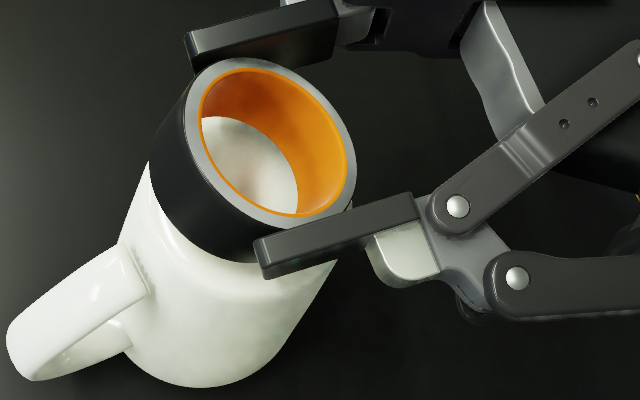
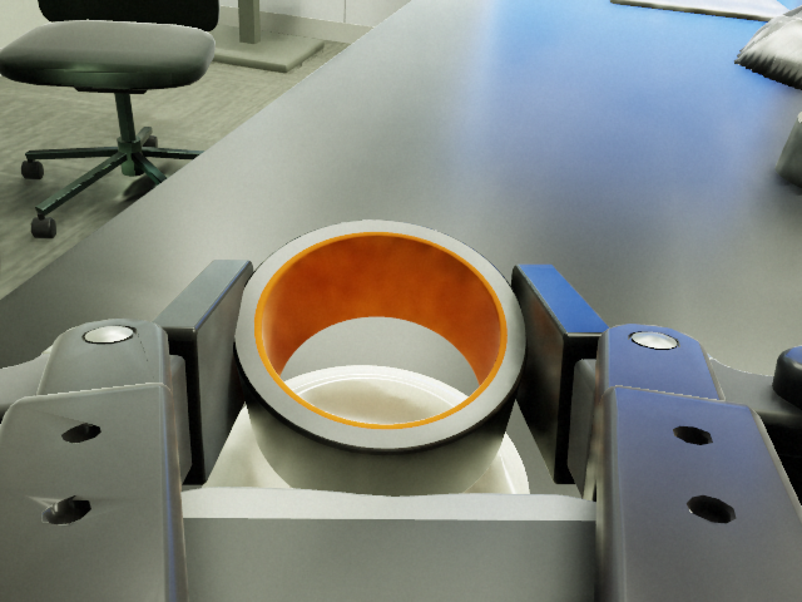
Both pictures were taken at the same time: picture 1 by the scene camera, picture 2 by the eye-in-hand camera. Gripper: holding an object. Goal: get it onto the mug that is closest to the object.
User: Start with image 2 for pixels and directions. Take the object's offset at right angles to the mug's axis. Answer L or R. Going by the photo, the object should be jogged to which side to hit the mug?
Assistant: L
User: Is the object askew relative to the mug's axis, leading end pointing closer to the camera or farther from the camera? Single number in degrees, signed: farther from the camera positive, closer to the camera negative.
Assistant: 15.5
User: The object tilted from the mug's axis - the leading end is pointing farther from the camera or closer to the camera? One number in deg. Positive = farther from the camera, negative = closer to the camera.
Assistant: 15.5
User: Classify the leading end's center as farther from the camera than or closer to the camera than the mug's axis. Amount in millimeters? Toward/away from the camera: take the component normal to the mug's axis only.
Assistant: farther, 7.1 mm
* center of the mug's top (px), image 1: [254, 191]
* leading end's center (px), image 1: [235, 179]
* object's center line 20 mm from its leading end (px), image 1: [271, 142]
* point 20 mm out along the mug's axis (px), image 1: [271, 159]
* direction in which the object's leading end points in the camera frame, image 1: [-0.53, 0.42, 0.73]
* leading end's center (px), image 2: [379, 397]
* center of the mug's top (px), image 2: [370, 461]
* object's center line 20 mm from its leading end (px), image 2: [386, 330]
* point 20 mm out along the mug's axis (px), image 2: [377, 377]
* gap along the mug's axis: 9.2 mm
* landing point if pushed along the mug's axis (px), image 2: [376, 433]
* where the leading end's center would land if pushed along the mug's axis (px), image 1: [229, 193]
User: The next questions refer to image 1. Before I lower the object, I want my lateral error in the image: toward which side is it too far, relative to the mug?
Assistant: The left.
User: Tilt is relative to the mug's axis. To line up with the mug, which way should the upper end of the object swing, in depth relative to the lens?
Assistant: Toward the lens
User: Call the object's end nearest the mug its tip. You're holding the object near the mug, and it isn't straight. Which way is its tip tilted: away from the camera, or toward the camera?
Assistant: toward
